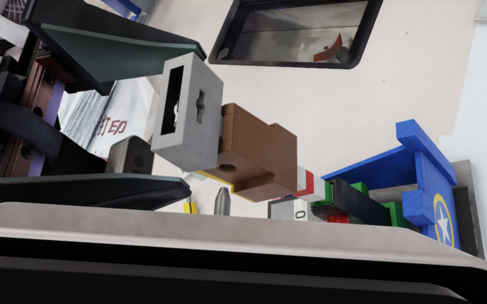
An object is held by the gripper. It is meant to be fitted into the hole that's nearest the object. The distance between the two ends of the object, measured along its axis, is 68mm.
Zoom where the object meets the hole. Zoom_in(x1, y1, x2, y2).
zoom_in(170, 150, 270, 250)
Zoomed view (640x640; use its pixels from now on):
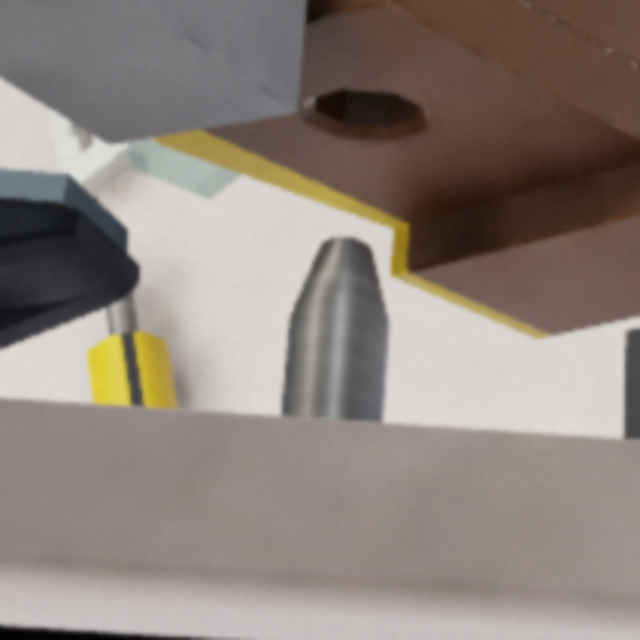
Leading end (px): (346, 246)
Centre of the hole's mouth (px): (365, 114)
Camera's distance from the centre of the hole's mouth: 19.6 cm
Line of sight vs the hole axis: 67°
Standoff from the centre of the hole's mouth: 10.1 mm
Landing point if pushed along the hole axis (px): (355, 114)
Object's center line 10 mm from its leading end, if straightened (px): (336, 383)
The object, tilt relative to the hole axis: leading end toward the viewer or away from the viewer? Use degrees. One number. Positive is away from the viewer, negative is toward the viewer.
8
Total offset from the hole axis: 0.7 mm
